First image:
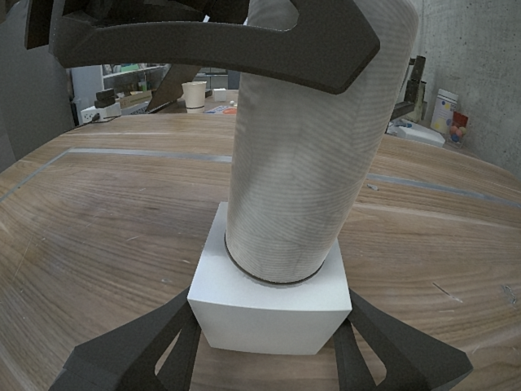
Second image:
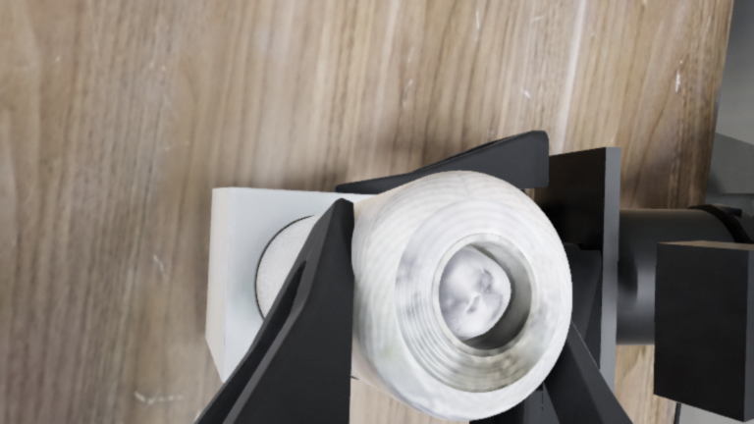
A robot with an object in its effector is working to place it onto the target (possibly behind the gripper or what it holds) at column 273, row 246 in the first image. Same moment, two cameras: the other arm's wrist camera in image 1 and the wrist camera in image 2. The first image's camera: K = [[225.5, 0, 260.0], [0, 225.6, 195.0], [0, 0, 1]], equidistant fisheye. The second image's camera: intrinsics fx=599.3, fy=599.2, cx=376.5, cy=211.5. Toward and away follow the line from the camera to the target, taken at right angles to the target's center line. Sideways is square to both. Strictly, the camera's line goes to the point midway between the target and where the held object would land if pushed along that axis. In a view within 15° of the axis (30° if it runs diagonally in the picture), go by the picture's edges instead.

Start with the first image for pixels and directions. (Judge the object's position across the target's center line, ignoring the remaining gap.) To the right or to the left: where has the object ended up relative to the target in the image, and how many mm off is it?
To the right, 1.0 mm
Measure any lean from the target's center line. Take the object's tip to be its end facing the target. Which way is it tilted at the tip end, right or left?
left
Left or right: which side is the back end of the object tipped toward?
Right
